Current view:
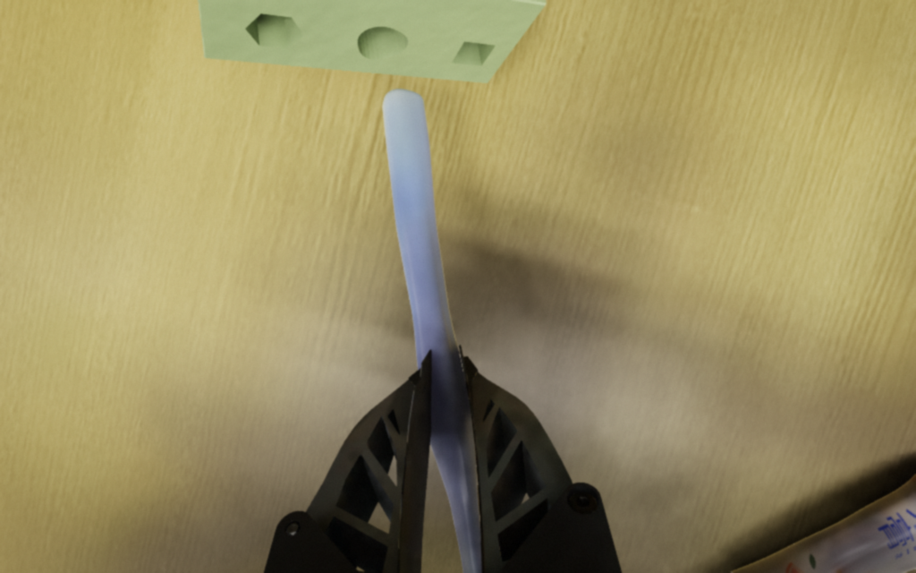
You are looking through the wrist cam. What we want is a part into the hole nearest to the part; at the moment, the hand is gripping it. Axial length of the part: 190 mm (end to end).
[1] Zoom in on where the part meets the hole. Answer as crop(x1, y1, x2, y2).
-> crop(210, 0, 500, 290)
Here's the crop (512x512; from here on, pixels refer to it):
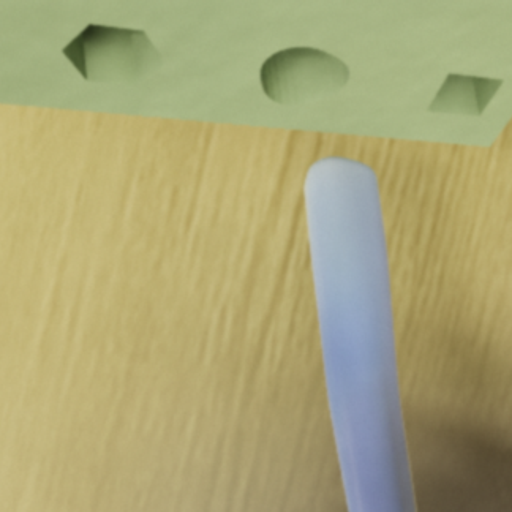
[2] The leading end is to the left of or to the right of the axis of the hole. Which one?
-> Right
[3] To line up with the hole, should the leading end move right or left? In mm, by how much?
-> 4 mm left
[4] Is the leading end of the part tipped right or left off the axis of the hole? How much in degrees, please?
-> 0.5° right
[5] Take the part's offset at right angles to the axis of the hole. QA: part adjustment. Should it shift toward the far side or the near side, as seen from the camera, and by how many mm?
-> Near side, 6 mm
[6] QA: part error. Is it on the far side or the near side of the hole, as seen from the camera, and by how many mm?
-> Far side, 6 mm
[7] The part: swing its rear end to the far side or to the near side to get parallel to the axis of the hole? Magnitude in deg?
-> 0.5° to the far side
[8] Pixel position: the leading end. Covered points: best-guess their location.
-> (336, 169)
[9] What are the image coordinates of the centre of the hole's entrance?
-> (302, 77)
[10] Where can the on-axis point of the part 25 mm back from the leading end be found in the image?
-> (352, 289)
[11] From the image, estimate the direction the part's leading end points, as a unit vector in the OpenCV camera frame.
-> [-0.14, -0.97, 0.18]
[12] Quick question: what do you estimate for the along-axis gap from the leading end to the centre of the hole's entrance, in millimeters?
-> 16
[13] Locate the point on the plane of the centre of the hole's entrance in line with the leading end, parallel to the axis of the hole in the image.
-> (325, 93)
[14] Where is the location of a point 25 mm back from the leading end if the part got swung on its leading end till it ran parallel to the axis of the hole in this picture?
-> (353, 289)
